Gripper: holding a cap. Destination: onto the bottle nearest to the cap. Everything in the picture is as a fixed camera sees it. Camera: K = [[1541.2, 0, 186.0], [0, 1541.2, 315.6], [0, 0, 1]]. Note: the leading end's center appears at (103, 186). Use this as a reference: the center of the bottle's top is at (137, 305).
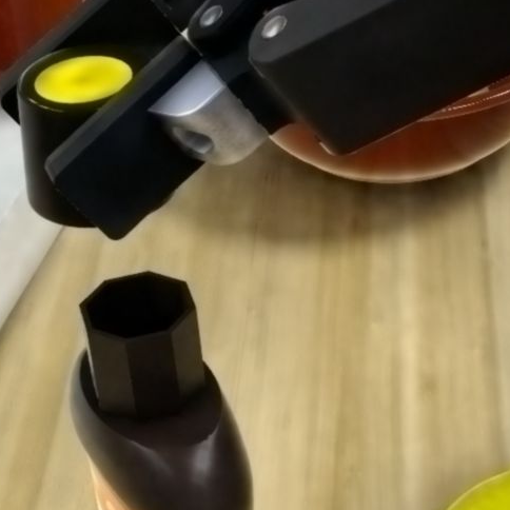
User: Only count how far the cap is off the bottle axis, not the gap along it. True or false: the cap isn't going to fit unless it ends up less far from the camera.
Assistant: False
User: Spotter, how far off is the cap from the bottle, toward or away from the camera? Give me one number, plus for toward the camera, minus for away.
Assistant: +0.6 mm
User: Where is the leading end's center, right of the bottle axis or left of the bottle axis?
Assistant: Left
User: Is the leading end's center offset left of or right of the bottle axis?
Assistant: Left
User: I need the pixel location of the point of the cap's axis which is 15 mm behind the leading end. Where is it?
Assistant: (94, 123)
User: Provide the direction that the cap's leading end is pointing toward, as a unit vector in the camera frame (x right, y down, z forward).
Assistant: [0.10, 0.80, 0.59]
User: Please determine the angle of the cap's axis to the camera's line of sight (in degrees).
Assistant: 59
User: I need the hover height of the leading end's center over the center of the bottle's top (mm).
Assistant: 32.1
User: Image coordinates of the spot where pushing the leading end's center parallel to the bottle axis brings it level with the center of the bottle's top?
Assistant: (123, 309)
